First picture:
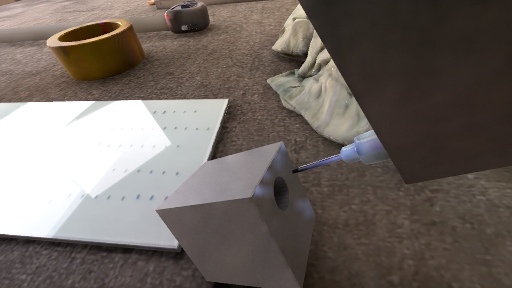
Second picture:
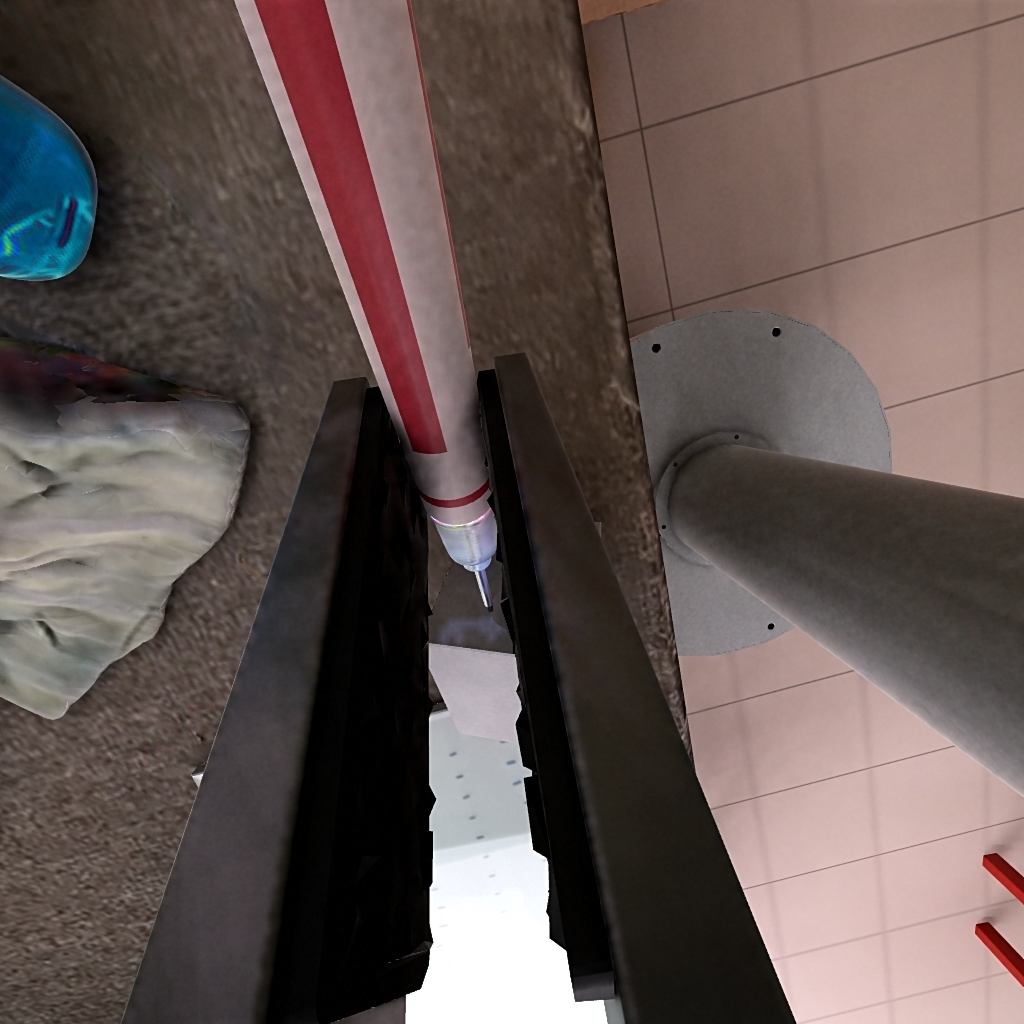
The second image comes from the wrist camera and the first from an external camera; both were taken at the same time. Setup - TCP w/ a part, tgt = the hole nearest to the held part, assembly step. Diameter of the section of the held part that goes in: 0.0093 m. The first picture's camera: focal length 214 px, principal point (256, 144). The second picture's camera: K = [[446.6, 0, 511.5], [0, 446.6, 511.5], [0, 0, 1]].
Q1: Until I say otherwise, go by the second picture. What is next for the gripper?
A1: Swing the part's tail end 10 deg farther from the camera, pivoting on its leading end. Shift the part 5.8 mm right and 3.6 mm farther from the camera. Then slide it straight in.
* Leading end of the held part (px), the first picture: (292, 172)
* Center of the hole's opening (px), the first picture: (281, 193)
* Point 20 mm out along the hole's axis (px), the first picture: (337, 185)
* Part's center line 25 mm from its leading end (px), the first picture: (363, 149)
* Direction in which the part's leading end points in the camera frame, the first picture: [-0.73, 0.34, 0.59]
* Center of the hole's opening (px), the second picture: (517, 606)
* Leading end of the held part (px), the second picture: (490, 610)
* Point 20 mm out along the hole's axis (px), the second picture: (505, 543)
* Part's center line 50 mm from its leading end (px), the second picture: (439, 423)
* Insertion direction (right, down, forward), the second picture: [0.12, 0.75, 0.65]
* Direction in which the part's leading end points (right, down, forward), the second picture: [0.09, 0.63, 0.77]
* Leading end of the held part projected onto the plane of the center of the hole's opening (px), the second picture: (494, 625)
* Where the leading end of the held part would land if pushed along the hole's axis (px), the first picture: (278, 174)

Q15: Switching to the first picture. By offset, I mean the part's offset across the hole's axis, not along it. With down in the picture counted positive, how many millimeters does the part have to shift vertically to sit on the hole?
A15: 6.9 mm

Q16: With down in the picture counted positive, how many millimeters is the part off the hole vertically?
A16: -6.9 mm
